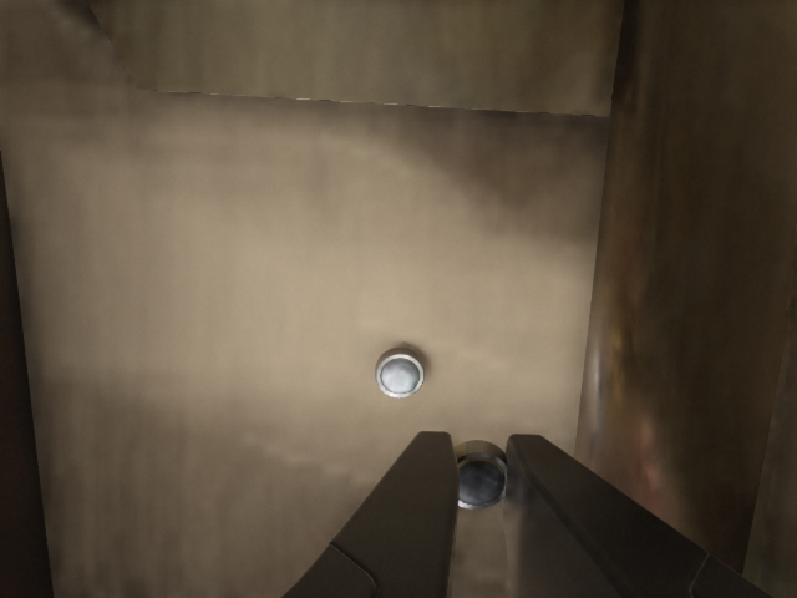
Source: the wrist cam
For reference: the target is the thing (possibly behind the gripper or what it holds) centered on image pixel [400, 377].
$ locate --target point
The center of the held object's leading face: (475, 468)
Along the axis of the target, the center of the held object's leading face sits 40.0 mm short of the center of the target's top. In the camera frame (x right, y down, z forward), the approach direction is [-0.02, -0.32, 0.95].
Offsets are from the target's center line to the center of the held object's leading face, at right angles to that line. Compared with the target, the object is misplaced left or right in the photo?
Right

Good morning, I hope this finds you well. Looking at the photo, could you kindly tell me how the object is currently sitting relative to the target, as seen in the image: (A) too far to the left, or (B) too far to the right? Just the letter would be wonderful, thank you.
B

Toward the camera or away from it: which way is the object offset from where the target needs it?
Toward

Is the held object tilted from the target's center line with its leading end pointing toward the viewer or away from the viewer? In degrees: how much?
0°
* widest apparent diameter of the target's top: 49 px
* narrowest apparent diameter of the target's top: 45 px
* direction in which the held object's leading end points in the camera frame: [-0.01, -0.33, 0.94]
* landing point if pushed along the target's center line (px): (451, 349)
